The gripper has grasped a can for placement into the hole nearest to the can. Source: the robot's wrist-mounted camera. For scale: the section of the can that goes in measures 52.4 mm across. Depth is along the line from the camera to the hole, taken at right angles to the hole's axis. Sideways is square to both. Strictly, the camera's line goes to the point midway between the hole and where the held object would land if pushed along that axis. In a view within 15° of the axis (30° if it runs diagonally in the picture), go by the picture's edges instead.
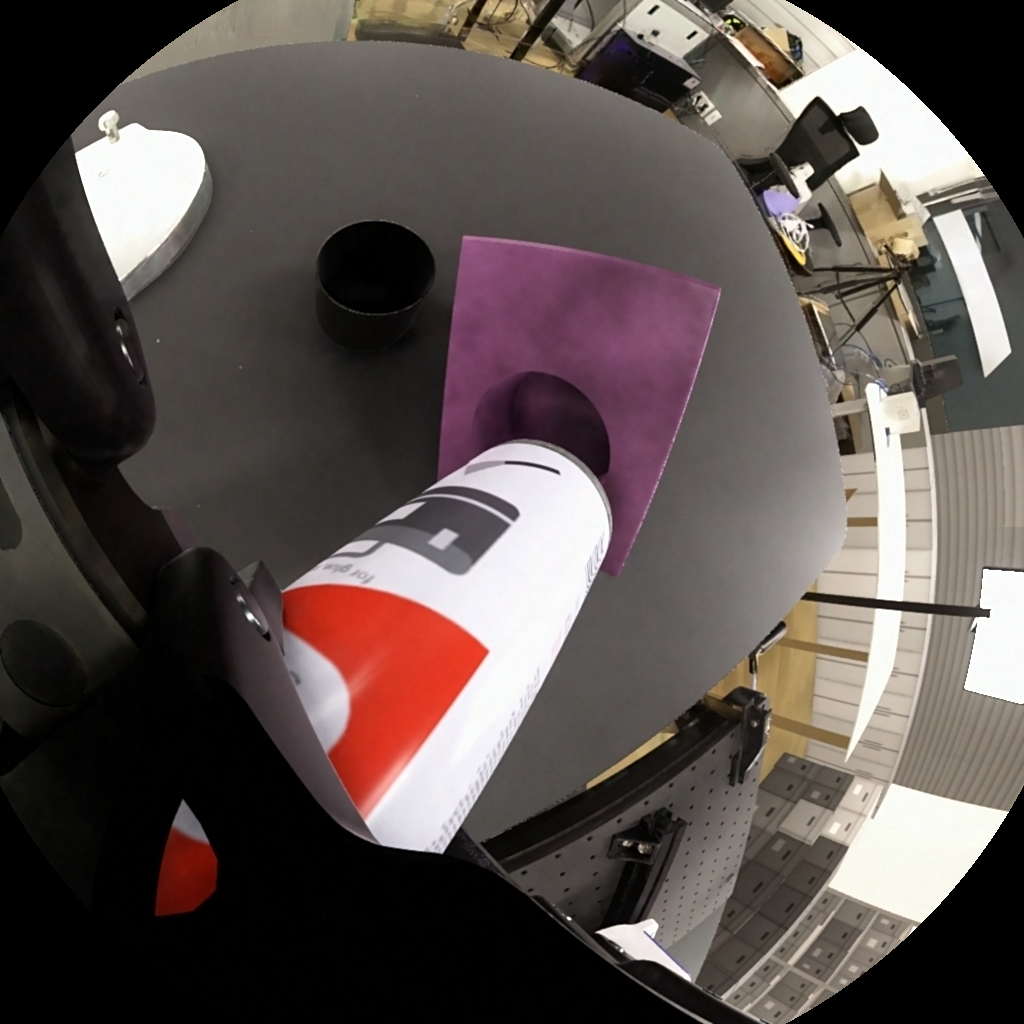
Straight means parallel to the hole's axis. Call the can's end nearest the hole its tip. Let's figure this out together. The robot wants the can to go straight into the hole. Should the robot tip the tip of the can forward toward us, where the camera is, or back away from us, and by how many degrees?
Forward toward us, 4 degrees.
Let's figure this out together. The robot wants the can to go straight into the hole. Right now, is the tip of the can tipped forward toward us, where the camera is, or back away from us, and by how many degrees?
Back away from us, 4 degrees.
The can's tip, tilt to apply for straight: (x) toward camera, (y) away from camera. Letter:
x
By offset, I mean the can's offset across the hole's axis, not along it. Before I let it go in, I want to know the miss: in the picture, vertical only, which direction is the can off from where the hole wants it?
Down
